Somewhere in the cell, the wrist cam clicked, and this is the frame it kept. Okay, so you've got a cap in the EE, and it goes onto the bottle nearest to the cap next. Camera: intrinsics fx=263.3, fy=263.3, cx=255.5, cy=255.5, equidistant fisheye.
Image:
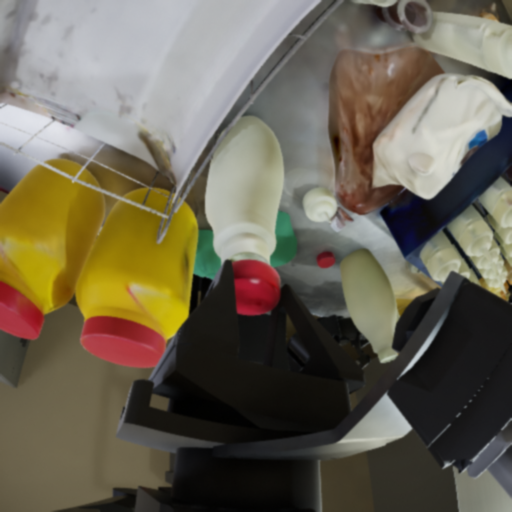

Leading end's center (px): (249, 281)
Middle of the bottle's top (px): (245, 268)
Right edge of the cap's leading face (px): (280, 281)
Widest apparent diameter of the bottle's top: 49 px
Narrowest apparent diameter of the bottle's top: 31 px
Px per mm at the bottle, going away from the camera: 0.9
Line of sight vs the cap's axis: 48 degrees
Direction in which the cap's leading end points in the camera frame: [0.04, -0.67, 0.74]
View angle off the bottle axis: 51 degrees
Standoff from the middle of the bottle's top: 13.7 mm
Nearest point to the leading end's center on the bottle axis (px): (246, 285)
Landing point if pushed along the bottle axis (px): (248, 264)
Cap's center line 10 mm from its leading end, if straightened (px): (250, 294)
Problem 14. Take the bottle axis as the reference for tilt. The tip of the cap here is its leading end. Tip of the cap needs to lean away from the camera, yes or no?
No
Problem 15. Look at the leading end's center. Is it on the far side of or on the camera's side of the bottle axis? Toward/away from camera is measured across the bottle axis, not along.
Camera's side
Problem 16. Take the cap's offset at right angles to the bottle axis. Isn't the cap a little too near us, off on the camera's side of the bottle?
Yes
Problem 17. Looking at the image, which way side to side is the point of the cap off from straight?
Right
